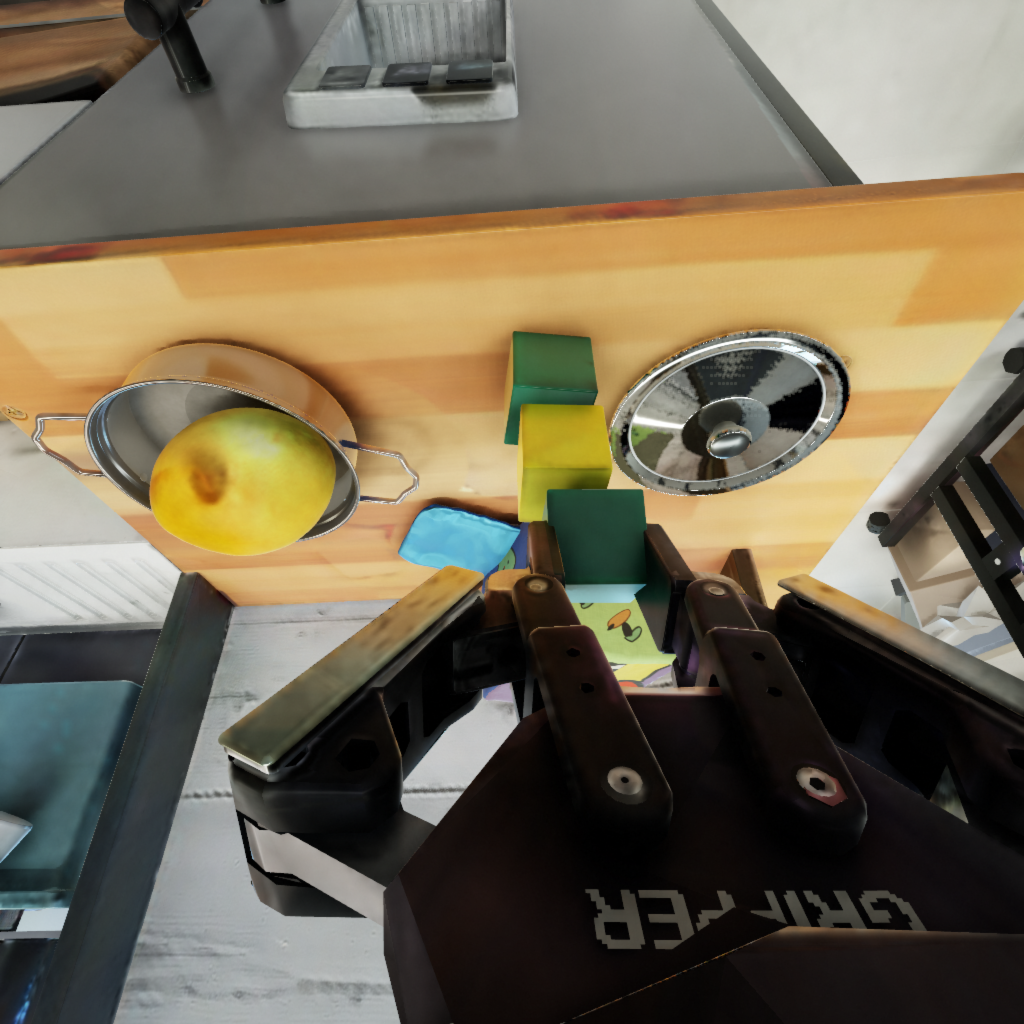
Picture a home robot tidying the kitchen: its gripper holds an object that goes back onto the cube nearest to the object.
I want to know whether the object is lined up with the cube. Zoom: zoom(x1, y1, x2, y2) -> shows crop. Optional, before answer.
zoom(480, 410, 700, 630)
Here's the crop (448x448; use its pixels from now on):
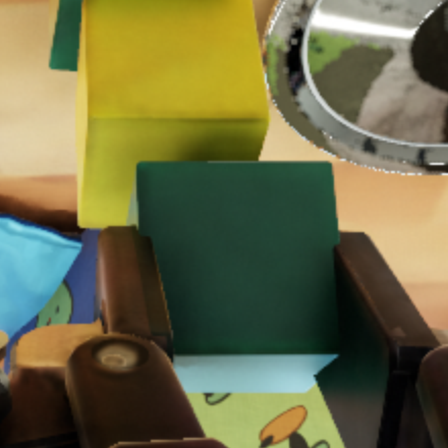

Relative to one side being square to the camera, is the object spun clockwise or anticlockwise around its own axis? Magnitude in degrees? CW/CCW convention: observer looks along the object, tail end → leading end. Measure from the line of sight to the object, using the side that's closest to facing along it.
Clockwise, 9 deg

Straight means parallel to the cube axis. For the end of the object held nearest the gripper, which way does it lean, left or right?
left

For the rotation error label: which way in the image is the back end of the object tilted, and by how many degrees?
Left, 3°

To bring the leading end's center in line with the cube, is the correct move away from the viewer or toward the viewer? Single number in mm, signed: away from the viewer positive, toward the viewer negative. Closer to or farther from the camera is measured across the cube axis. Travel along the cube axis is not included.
3.0

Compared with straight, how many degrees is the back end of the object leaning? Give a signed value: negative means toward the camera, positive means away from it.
+15°

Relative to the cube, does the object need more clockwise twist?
Yes.

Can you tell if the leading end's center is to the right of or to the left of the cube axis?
Right

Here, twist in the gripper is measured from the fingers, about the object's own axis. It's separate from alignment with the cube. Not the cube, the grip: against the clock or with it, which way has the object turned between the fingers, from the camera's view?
against

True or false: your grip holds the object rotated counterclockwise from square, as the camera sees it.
True

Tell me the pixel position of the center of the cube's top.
[169, 178]

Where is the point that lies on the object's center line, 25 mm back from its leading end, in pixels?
[229, 348]

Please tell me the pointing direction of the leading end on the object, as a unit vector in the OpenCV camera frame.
[0.00, -0.94, 0.34]

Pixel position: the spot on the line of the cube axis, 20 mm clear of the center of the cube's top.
[177, 281]

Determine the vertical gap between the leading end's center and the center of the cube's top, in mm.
6.3 mm

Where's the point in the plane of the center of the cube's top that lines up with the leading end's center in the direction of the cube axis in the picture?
[217, 163]
